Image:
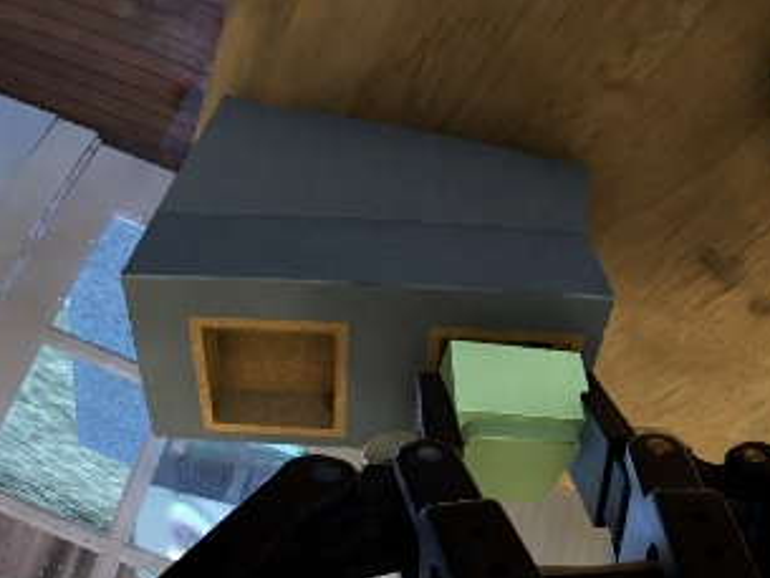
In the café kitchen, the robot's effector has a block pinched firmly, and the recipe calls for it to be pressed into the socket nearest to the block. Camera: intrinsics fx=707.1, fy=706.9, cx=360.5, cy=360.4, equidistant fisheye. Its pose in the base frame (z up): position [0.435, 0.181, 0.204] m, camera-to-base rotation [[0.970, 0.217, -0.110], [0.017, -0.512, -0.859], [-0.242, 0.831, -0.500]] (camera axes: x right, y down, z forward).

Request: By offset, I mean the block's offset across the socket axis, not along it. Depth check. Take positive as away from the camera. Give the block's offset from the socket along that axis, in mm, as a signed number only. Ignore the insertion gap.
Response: -4.8
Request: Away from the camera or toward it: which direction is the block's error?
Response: Toward the camera.
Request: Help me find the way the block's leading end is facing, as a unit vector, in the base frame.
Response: [-0.23, -0.16, -0.96]
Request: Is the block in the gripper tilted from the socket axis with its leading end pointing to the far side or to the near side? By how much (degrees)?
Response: Near side, 11°
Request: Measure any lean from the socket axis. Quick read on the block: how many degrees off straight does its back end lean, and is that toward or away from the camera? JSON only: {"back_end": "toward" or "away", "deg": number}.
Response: {"back_end": "away", "deg": 11}
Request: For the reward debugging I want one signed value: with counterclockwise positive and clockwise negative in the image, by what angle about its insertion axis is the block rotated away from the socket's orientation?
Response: -6°
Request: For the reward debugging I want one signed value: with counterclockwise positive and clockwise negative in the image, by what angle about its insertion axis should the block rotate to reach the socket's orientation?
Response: 6°
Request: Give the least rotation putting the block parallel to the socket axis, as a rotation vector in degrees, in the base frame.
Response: [-10, -1, 3]
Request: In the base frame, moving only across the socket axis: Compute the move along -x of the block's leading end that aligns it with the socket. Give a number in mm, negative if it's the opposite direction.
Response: -1.4
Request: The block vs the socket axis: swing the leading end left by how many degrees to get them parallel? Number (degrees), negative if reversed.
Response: 2
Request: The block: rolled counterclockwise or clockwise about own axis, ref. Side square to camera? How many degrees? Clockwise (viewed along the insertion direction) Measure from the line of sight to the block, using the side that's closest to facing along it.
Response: Clockwise, 21°
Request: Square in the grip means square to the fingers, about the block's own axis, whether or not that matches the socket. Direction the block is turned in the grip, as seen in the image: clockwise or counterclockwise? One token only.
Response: clockwise
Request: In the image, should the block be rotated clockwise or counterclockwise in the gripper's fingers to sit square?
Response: counterclockwise
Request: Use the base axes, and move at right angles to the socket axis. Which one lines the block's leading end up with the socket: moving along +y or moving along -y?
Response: -y
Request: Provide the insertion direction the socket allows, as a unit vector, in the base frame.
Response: [-0.20, -0.34, -0.92]
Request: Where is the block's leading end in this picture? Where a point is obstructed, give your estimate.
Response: [497, 388]
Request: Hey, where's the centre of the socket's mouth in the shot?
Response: [497, 390]
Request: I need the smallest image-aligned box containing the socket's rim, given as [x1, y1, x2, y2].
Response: [427, 336, 572, 437]
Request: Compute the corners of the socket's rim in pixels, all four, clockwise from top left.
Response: [440, 336], [572, 343], [545, 437], [427, 433]
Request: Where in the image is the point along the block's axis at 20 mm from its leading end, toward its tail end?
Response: [507, 457]
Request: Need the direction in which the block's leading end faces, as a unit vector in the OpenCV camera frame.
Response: [0.01, -0.77, 0.64]
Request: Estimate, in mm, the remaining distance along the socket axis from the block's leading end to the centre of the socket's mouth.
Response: 4.3 mm
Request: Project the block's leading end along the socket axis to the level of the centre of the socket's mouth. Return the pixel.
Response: [495, 376]
